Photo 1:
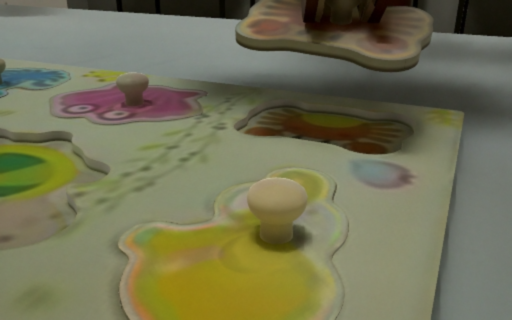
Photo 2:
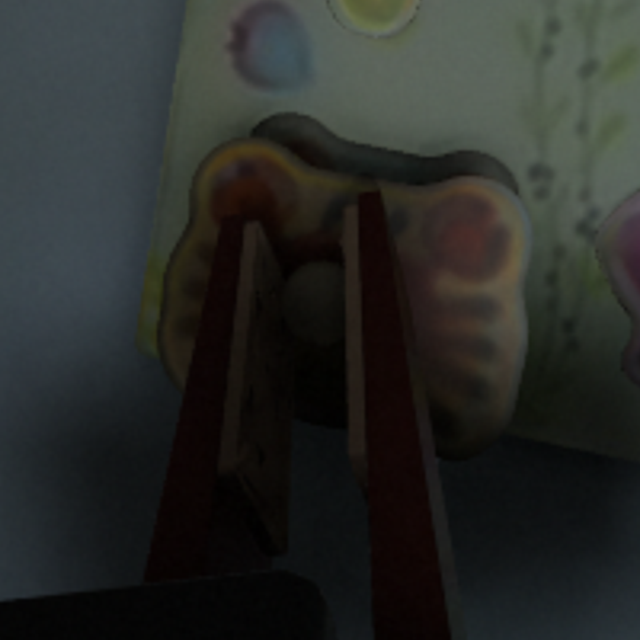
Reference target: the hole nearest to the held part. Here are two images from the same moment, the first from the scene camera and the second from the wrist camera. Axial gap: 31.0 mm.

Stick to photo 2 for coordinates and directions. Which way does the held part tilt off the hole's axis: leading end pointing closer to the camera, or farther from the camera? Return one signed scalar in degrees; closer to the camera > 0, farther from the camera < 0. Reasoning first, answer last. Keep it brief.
Leading end at (346,288)
10 mm back along its center line: (336,293)
If it were straight, that would be at (339,309)
The difference has a component of 13.8 px closer to the camera
At about 6.27 px/mm, that's 13.8 / 6.27 = 2.2 mm
Its tail end leans asin(2.2 / 10) = 13° that way, so its leading end points farther from the camera
Final answer: -13
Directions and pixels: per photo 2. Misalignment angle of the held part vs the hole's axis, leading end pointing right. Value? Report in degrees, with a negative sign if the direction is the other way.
6
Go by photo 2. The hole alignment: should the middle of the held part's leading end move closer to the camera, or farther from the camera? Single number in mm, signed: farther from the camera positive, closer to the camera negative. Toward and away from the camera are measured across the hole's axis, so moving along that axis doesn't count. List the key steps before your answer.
Photo 2: leading end at (346,288), hole at (366,238)
Photo 1: leading end at (333,32), hole at (324,122)
Let g be the gap along the axis, d the offset away from photo 2's camera, and s the offset to the right in photo 2
s ≈ -0.9 mm
In photo 2 it looks 8.9 mm out along the axis: 0.27 g + 0.96 d + 0.01 s = 8.9
In photo 1 it looks 29.4 mm out along the axis: 0.95 g + 0.3 d + 0.12 s = 29.4
Solving: g = 30.9 mm, d = 0.6 mm
Final answer: -0.6
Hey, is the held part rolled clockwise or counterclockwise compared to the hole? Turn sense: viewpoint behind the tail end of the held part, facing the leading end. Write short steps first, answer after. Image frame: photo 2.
Across its leading end, its midline runs from (320,423) to (371,157)
Matched to the hole, that would run from (313,421) to (378,159)
So it's rolled about 3° counterclockwise
Final answer: Counterclockwise
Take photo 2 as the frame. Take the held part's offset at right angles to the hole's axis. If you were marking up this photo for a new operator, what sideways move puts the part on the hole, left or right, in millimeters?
Right, 0.9 mm
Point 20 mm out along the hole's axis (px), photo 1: (328,66)
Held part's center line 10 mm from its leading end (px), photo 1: (336,1)
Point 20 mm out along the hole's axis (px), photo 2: (358,267)
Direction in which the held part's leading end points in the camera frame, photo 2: [0.14, 0.12, 0.98]
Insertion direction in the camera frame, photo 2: [0.10, -0.13, 0.99]
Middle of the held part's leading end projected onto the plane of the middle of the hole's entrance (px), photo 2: (361,239)
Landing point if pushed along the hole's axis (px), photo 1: (327,122)
